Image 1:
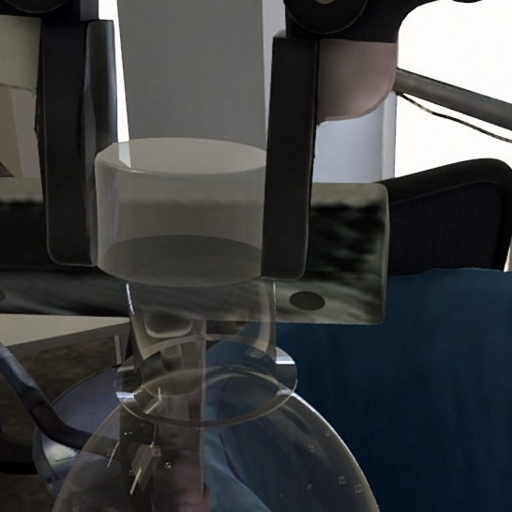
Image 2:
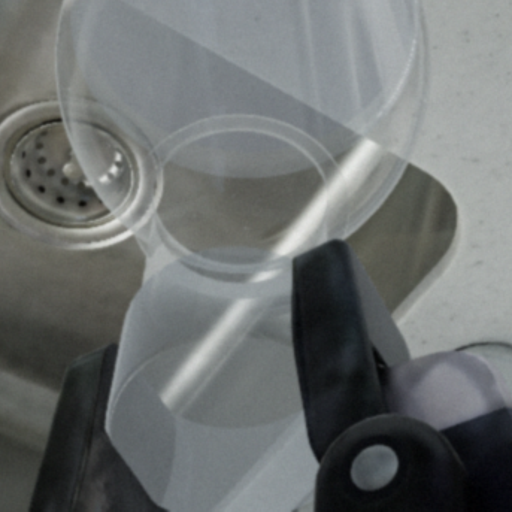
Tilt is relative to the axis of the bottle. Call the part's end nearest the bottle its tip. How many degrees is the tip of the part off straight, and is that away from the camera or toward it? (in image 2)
6°, away from the camera
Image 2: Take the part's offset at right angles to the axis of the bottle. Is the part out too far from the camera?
Yes
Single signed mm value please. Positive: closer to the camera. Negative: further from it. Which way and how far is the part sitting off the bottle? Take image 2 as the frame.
-4
